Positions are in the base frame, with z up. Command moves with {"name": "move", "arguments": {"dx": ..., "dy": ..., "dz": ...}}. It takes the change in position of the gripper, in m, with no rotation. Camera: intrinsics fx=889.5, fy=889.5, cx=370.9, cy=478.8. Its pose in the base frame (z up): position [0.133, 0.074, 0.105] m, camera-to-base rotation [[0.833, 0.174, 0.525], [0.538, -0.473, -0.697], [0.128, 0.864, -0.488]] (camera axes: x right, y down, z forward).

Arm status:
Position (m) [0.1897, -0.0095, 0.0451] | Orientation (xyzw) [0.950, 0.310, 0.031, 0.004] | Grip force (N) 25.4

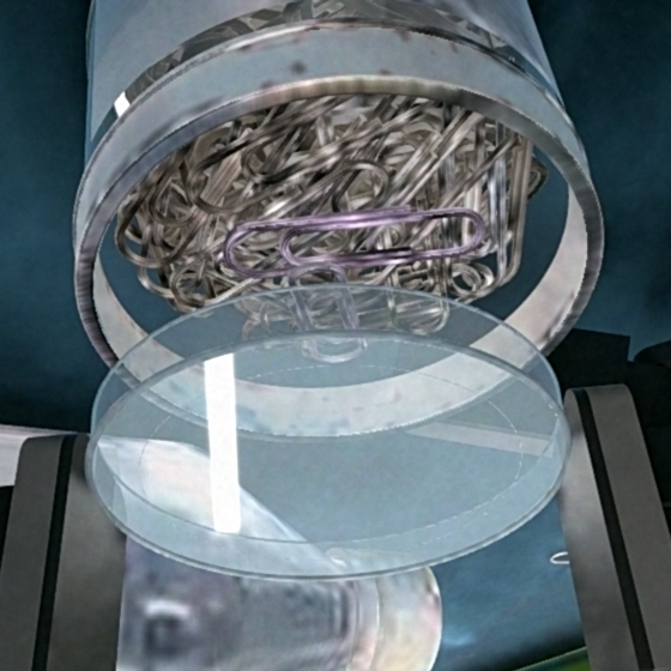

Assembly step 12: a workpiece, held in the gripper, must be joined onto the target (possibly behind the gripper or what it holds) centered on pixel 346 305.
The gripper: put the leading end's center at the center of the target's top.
{"name": "move", "arguments": {"dx": -0.0108, "dy": 0.0222, "dz": -0.0020}}
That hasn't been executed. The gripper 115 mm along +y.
{"name": "move", "arguments": {"dx": 0.0000, "dy": 0.1150, "dz": 0.0000}}
